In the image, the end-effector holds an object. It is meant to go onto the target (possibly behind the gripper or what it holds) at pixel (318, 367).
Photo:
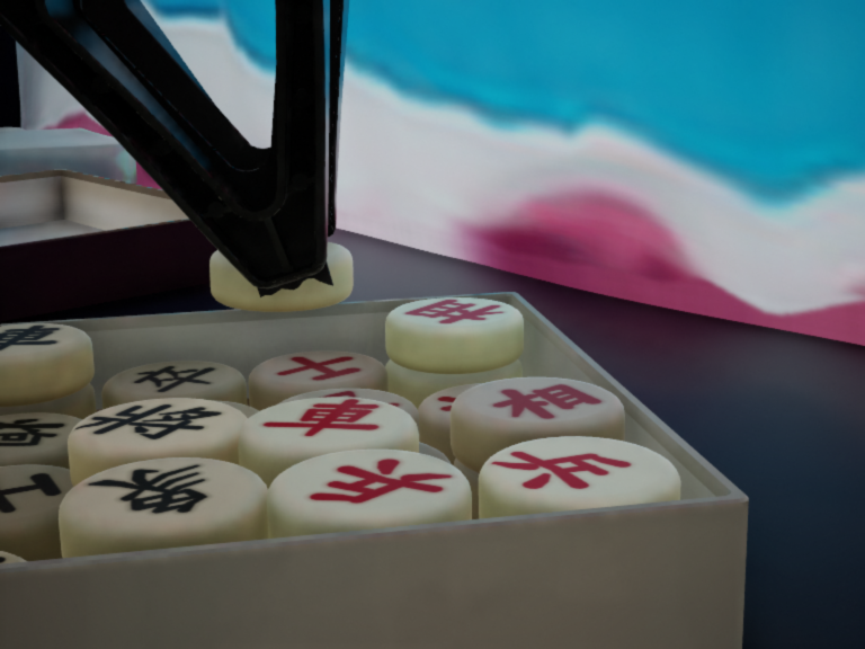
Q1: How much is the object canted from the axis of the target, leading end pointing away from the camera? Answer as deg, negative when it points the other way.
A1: 0
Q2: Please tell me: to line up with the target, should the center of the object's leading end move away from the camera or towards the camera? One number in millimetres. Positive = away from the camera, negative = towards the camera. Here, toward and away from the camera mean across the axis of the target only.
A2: -1.0
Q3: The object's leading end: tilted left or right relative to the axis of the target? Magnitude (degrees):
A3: left, 1 deg
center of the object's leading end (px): (282, 297)
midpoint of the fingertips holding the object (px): (298, 257)
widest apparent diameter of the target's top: 136 px
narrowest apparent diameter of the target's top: 38 px
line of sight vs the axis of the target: 74 deg
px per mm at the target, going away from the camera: 1.5
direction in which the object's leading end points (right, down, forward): [0.00, 0.97, 0.25]
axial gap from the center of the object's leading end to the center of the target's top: 13.6 mm
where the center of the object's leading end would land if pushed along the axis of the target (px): (285, 367)
